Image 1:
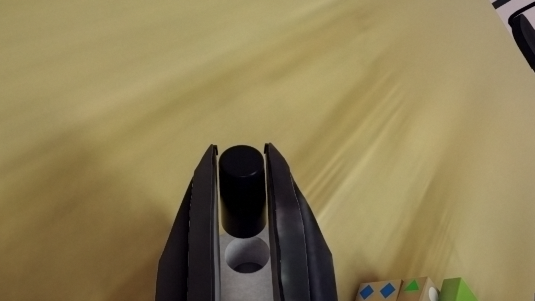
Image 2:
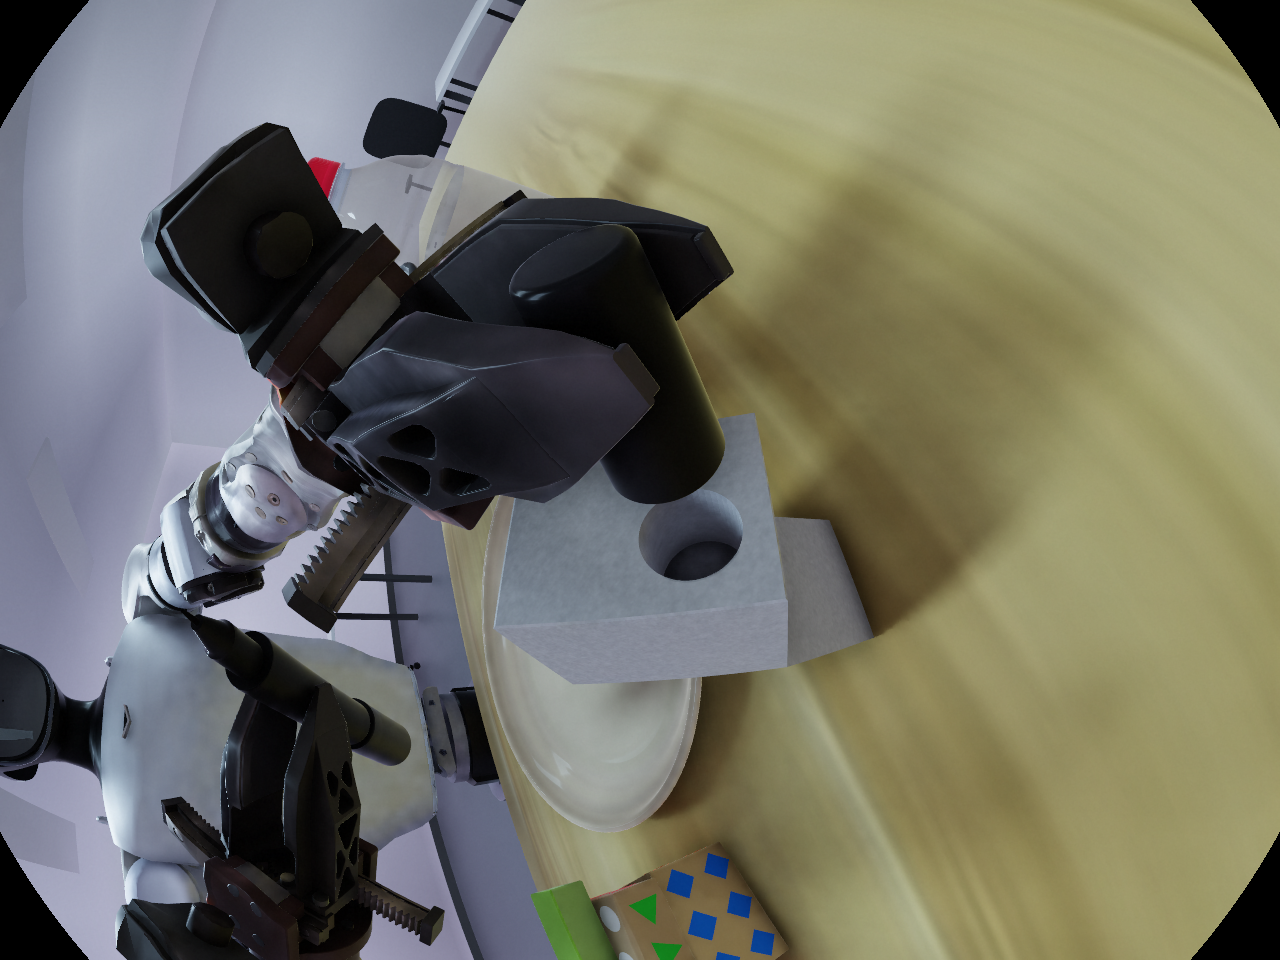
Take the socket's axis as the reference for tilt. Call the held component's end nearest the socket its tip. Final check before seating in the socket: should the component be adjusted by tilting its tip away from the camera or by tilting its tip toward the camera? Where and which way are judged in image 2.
It should be adjusted by tilting its tip 4° away from the camera.
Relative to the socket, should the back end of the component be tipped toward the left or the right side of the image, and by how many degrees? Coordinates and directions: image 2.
Toward the right side, 5 degrees
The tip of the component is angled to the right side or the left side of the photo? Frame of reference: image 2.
It is angled to the right side.
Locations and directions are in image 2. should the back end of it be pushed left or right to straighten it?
right
